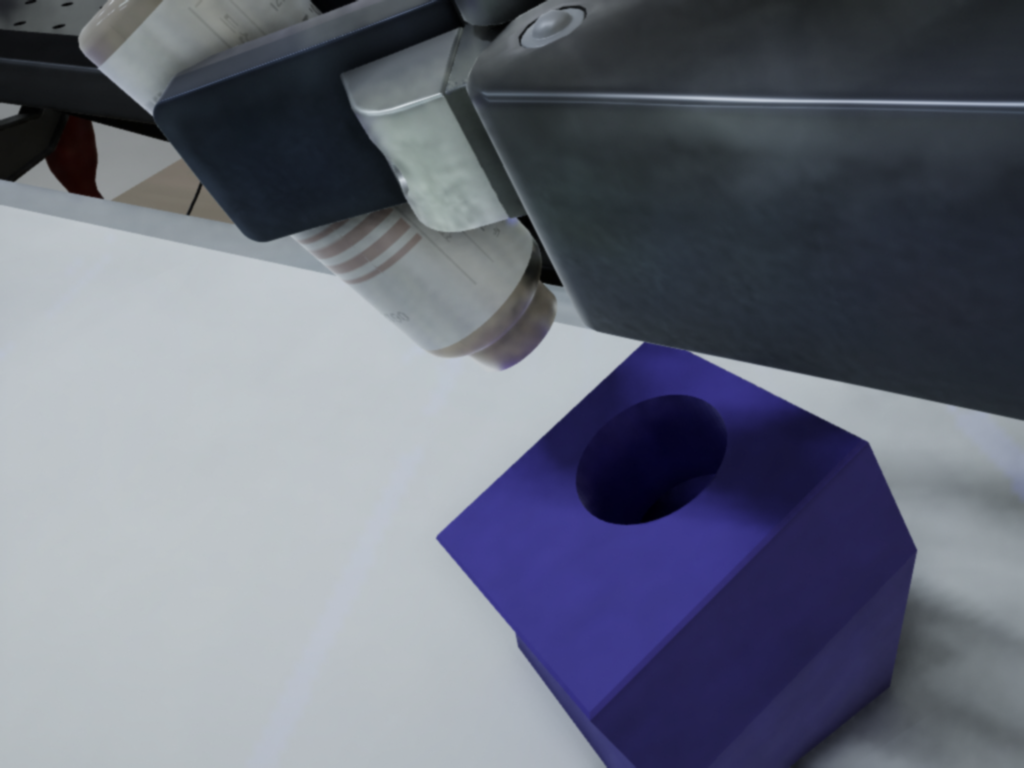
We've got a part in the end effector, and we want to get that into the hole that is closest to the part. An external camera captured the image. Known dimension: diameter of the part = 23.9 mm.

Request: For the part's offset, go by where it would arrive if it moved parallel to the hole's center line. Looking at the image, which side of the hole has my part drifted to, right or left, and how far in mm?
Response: Left, 5.6 mm
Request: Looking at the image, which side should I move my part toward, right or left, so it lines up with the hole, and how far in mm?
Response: Right, 5.6 mm
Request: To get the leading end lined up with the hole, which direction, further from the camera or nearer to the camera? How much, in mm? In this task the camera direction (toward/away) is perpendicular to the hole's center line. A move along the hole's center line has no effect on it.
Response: 18.7 mm nearer
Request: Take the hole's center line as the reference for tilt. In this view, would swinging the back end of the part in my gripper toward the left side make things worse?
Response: Yes
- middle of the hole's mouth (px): (648, 456)
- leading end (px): (516, 330)
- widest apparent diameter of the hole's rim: 164 px
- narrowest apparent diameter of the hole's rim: 112 px
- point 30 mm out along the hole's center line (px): (555, 317)
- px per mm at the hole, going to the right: 6.6
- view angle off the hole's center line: 47°
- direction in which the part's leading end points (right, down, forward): [0.64, 0.58, 0.51]
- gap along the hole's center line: 20.1 mm
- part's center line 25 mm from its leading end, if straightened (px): (428, 207)
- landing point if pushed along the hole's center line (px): (575, 413)
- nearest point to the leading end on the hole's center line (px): (588, 367)
